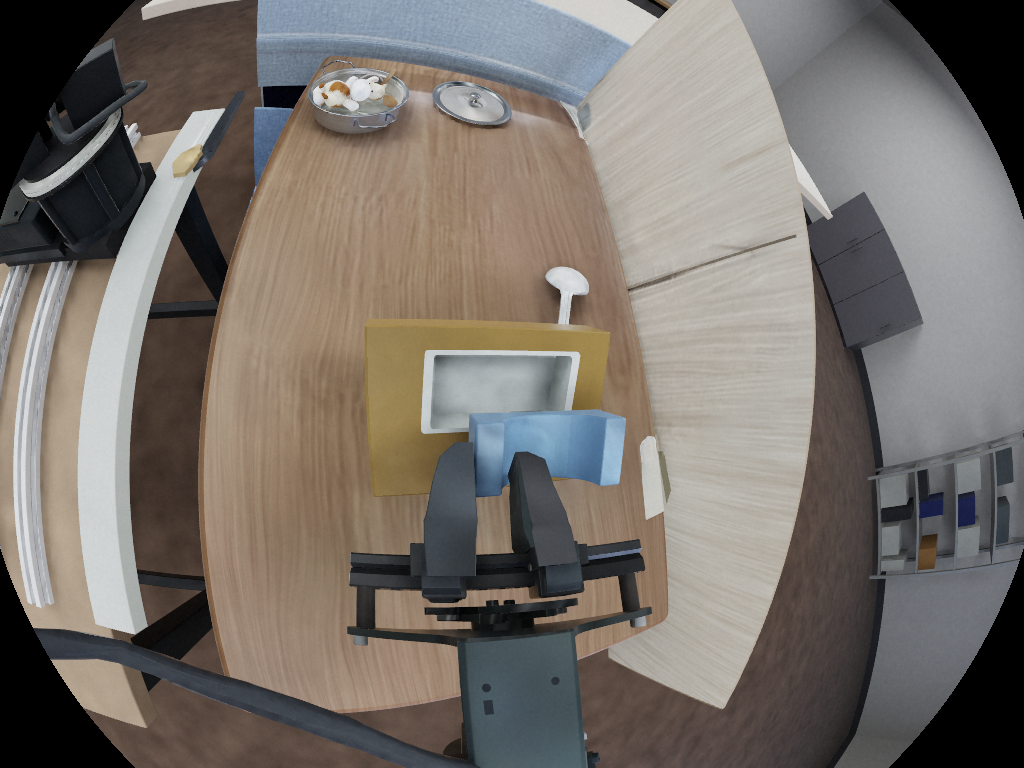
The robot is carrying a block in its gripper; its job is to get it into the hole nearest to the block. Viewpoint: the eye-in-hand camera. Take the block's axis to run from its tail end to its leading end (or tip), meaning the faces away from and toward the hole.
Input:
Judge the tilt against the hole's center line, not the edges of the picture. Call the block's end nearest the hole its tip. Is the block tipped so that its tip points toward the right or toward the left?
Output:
Its tip points toward the right.
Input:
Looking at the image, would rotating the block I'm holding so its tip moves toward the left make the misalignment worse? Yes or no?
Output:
No
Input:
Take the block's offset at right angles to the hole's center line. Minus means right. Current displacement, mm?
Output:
-11.0 mm
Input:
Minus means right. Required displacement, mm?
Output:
11.0 mm
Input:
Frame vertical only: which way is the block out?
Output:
Toward the bottom
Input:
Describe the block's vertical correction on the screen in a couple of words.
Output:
Move it up
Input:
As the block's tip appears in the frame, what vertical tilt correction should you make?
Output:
Tip tilted up
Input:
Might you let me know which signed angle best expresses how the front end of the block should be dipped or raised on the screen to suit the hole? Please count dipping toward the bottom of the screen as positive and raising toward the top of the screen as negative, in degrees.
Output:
-12°
